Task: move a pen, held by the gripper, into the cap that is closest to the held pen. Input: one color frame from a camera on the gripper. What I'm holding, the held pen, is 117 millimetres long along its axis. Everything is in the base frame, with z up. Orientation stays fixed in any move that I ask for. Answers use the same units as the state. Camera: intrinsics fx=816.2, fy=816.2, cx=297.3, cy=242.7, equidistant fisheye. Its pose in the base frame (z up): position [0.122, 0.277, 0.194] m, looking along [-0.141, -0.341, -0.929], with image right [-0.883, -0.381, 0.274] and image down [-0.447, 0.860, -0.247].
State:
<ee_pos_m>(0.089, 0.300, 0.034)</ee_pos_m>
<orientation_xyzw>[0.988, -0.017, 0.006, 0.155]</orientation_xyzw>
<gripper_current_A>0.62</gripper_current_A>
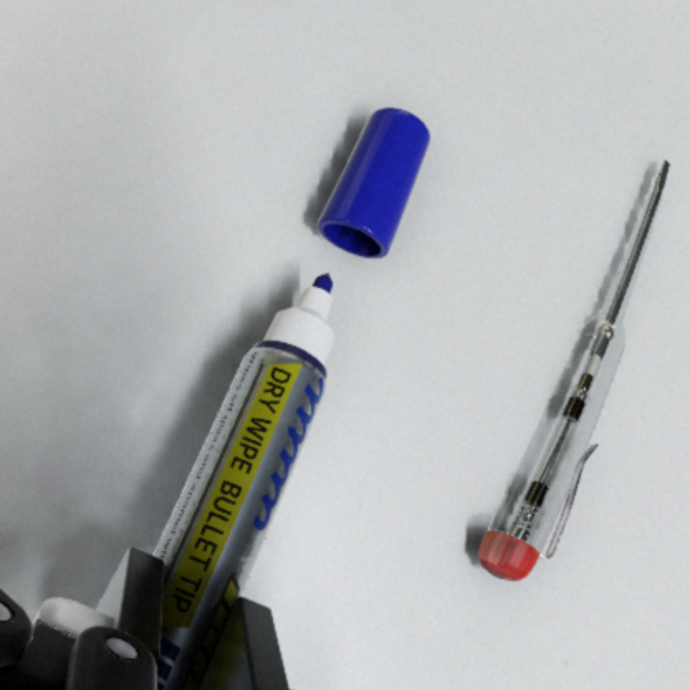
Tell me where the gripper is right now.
(0.089, 0.300, 0.034)

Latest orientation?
[0.988, -0.017, 0.006, 0.155]

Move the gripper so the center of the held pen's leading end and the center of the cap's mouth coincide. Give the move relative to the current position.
(-0.003, -0.012, -0.005)
